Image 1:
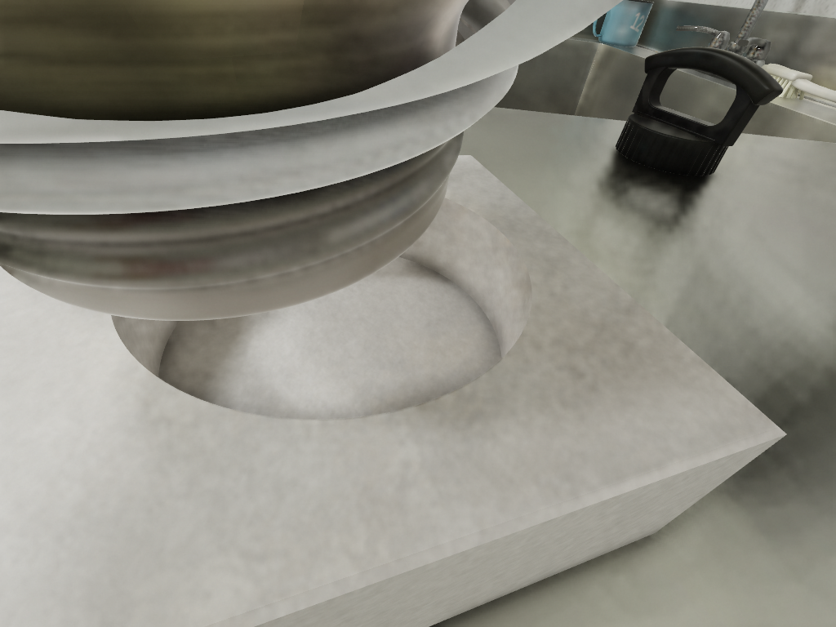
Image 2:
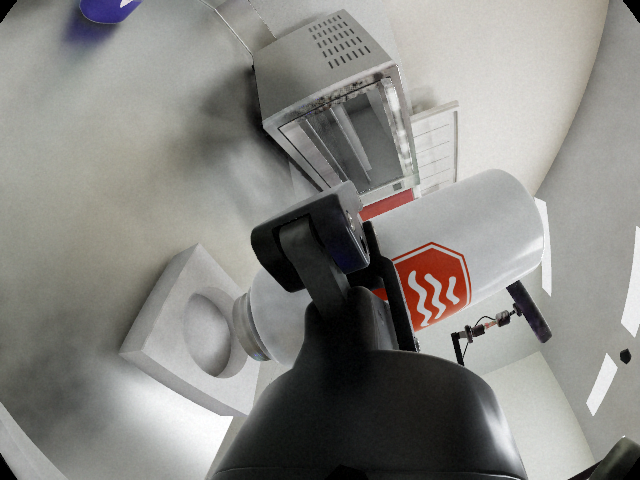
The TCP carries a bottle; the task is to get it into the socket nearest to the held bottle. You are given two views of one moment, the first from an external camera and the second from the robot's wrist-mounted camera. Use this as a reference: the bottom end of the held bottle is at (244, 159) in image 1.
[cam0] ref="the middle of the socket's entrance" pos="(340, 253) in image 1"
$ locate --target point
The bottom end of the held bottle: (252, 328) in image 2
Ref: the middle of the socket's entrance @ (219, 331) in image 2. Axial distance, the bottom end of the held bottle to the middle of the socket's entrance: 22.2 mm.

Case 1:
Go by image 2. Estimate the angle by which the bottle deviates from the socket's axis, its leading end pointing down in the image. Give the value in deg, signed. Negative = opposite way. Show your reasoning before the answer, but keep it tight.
Leading end at (252, 328)
50 mm back along its center line: (307, 309)
If it were straight, that would be at (304, 315)
The difference has a component of 4.7 px up in the image
At about 1.31 px/mm, that's 4.7 / 1.31 = 3.6 mm
Its rear end leans asin(3.6 / 50) = 4° that way, so its leading end points down in the image
=> 4
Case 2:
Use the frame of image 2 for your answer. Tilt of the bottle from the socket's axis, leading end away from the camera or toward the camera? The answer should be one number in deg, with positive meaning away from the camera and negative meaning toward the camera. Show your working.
If it were straight, the bottle would be seen about 53° from end-on
It's seen about 63° from end-on
Its rear end leans 63 - 53 = 10° away from the camera, so its leading end points toward the camera
=> -10
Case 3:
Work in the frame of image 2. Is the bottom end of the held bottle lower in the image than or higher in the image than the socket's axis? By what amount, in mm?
Lower, 3.6 mm
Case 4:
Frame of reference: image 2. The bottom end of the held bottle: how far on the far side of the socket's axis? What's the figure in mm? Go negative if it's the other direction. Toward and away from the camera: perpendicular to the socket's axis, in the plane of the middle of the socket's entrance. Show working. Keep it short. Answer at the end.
Image 2: leading end at (252, 328), socket at (219, 331)
Image 1: leading end at (244, 159), socket at (340, 253)
Let g be the gap along the axis, d the offset away from image 2's camera, and s the offset downward in image 2
s ≈ 3.6 mm
In image 2 it looks 27.2 mm out along the axis: 0.72 g + 0.69 d - 0.01 s = 27.2
In image 1 it looks 12.9 mm out along the axis: 0.84 g - 0.43 d + 0.33 s = 12.9
Solving: g = 22.3 mm, d = 16.2 mm
=> 16.2
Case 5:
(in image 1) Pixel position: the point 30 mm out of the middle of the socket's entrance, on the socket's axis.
(335, 86)
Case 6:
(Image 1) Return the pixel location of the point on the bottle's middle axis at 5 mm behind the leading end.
(233, 124)
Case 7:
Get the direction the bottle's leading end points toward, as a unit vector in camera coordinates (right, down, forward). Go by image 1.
[-0.09, 0.62, 0.78]
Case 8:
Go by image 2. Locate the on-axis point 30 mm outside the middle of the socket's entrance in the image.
(246, 325)
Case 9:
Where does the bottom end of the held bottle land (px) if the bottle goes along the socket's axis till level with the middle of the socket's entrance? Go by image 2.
(232, 333)
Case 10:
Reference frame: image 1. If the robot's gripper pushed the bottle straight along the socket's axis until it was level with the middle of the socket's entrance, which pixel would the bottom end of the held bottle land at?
(268, 286)
